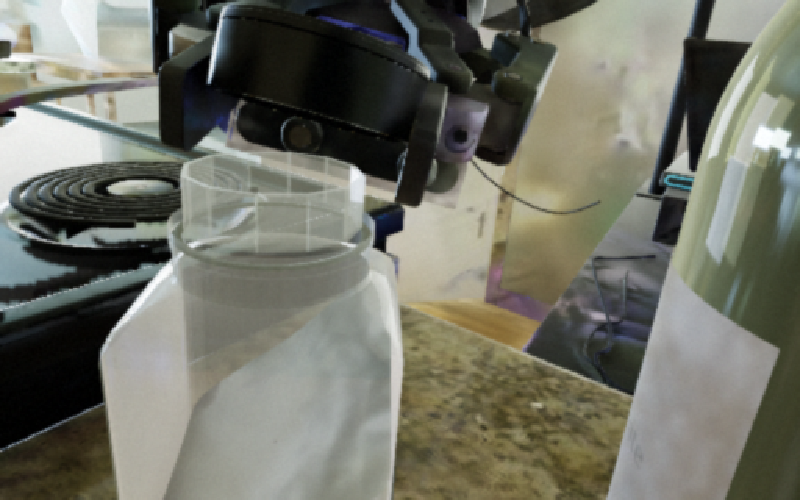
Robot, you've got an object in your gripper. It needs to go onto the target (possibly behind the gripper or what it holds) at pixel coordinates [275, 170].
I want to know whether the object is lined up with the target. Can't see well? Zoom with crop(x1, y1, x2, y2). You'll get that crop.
crop(70, 50, 480, 460)
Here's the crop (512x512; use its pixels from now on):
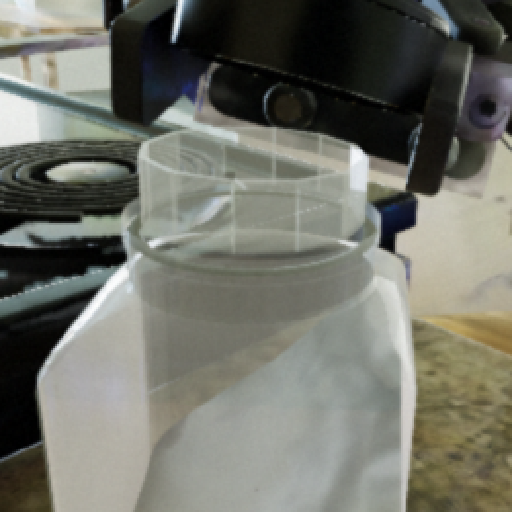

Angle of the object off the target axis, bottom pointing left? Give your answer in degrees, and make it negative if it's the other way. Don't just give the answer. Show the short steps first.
Bottom at (302, 84)
10 mm back along its center line: (313, 37)
If it were straight, that would be at (303, 35)
The difference has a component of 10.7 px right
At about 4.84 px/mm, that's 10.7 / 4.84 = 2.2 mm
Its back end leans asin(2.2 / 10) = 13° that way, so its bottom points left
So: 13

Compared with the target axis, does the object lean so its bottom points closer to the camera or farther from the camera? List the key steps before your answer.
If it were straight, the object would be seen about 81° from end-on
It's seen about 92° from end-on
Its back end leans 92 - 81 = 11° farther from the camera, so its bottom points closer to the camera
So: closer
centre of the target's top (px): (256, 150)
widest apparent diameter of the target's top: 231 px
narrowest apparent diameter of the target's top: 55 px
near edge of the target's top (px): (251, 182)
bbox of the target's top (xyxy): [138, 126, 369, 181]
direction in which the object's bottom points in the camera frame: [-0.26, 0.96, 0.14]
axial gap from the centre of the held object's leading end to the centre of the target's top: 14.7 mm
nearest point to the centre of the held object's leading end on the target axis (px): (255, 82)
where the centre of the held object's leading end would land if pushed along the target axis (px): (301, 152)
